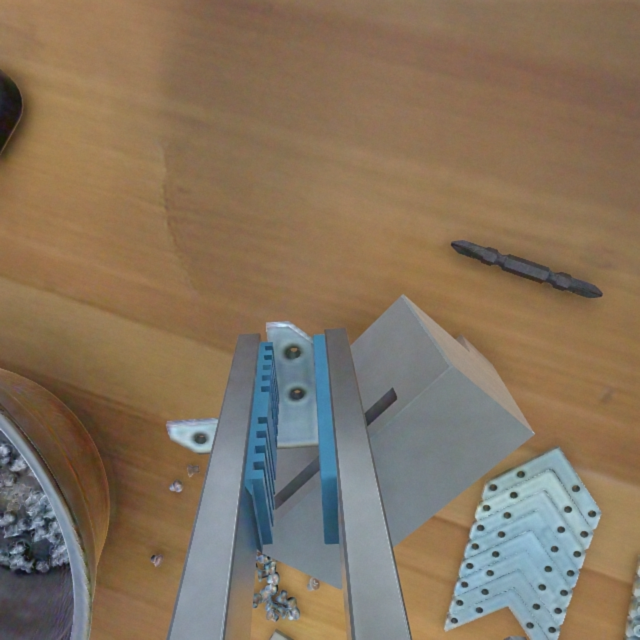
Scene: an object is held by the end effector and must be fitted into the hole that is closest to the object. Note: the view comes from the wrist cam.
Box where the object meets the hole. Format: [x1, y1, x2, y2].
[160, 280, 450, 570]
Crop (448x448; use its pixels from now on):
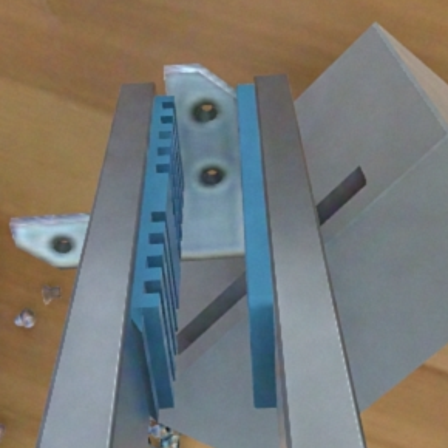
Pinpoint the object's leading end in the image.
(252,254)
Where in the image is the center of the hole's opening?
(265,263)
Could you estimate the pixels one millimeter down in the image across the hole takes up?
5.3
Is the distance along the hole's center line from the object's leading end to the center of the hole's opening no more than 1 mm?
Yes
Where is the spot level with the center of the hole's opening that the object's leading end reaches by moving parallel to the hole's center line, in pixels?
(254,255)
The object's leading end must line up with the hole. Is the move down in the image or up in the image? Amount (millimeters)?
0 mm
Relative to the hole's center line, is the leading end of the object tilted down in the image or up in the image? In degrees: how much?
Up, 0.5 degrees
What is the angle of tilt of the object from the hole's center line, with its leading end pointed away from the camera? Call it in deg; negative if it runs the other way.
0.1
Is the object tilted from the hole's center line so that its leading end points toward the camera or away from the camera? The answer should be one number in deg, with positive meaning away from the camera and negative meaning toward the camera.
0.1
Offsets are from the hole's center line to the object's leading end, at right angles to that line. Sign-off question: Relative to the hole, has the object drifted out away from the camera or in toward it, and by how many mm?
Out away from the camera, 5 mm
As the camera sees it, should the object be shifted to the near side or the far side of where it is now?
the near side
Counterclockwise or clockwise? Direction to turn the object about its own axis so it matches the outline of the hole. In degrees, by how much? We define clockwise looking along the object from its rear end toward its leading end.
Counterclockwise, 7.2 degrees
